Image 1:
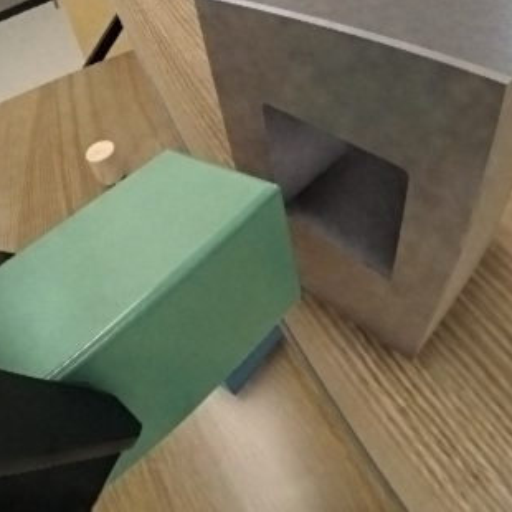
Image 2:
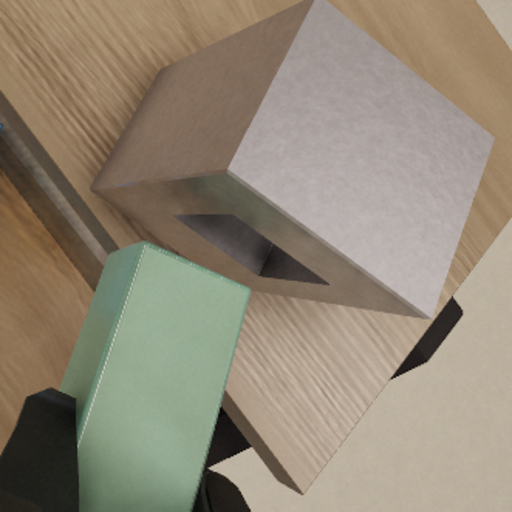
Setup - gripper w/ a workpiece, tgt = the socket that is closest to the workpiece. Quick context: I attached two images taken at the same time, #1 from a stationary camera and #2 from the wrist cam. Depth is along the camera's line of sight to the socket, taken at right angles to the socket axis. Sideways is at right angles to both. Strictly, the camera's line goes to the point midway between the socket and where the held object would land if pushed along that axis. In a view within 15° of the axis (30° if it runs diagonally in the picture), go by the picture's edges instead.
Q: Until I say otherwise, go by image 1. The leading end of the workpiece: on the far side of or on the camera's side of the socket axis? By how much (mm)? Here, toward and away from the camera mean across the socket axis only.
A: far side, 10.6 mm

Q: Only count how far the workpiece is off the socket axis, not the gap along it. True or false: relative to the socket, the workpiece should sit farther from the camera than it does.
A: False

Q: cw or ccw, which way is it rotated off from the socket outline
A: ccw

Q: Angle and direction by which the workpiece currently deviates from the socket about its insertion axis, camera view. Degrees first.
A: 8° counterclockwise

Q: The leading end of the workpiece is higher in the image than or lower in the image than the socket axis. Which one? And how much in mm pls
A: higher, 8.7 mm

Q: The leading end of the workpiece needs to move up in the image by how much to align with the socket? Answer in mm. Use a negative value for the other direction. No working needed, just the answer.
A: -8.7

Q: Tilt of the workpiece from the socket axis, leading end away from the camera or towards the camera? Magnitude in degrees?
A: away, 9°

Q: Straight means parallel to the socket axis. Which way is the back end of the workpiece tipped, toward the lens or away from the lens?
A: Toward the lens
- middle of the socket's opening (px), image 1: [329, 196]
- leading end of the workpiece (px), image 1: [235, 220]
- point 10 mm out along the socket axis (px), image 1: [295, 228]
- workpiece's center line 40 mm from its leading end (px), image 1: [82, 351]
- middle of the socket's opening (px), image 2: [246, 248]
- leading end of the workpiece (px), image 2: [176, 268]
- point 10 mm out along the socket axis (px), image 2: [230, 281]
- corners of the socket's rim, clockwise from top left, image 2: [171, 215], [232, 213], [332, 285], [258, 276]
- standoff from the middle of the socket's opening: 14.3 mm
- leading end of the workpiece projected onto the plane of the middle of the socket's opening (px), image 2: [201, 221]
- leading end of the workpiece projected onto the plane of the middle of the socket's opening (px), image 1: [283, 181]

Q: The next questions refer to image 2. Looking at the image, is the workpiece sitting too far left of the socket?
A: Yes

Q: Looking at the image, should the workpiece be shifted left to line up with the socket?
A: No
